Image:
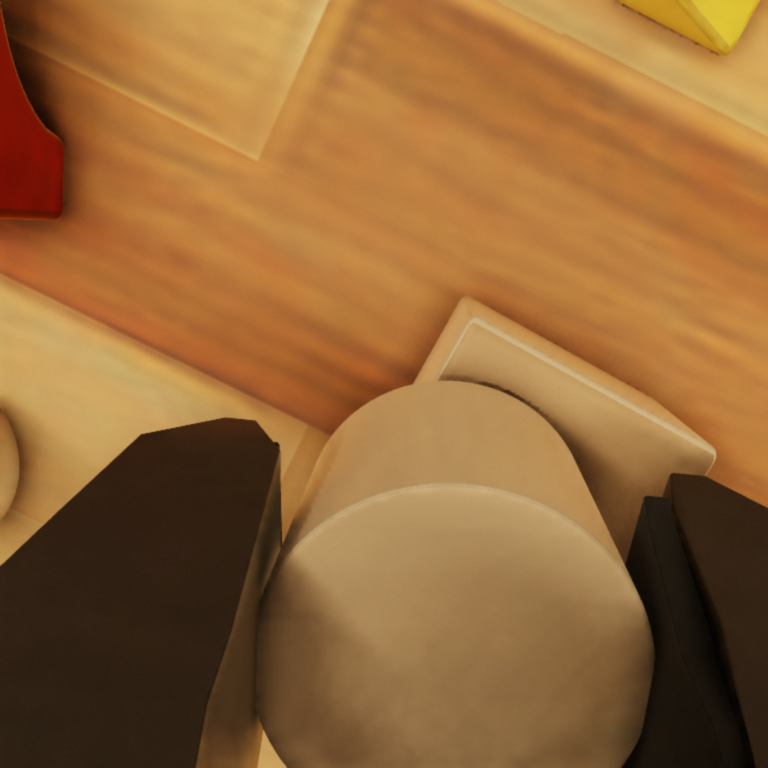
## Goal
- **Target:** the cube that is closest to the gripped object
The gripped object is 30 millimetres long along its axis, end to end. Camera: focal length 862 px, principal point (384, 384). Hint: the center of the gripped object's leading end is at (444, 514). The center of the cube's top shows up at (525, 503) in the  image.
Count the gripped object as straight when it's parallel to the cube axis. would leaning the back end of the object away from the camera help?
no
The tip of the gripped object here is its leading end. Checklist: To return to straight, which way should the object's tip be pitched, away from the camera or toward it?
The tip should be pitched 3° away from the camera.
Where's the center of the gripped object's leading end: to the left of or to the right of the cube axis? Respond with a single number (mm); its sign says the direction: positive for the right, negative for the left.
-9
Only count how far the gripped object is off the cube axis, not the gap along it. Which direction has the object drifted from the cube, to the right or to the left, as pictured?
It has drifted to the left.
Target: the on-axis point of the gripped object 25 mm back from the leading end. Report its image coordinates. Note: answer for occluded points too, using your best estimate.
(448, 640)
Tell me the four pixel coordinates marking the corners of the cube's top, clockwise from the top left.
(470, 313), (724, 454), (576, 679), (336, 550)
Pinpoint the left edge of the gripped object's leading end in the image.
(310, 534)
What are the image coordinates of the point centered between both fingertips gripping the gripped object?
(450, 548)
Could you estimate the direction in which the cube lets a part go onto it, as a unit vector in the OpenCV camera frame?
[0.06, -0.18, 0.98]
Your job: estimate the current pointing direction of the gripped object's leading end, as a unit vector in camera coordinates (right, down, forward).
[0.06, -0.24, 0.97]
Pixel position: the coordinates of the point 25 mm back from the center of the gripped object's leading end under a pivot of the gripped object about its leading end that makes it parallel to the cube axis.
(447, 622)
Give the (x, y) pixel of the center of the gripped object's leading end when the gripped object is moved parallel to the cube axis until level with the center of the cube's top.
(444, 507)
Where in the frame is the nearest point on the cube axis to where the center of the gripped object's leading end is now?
(527, 510)
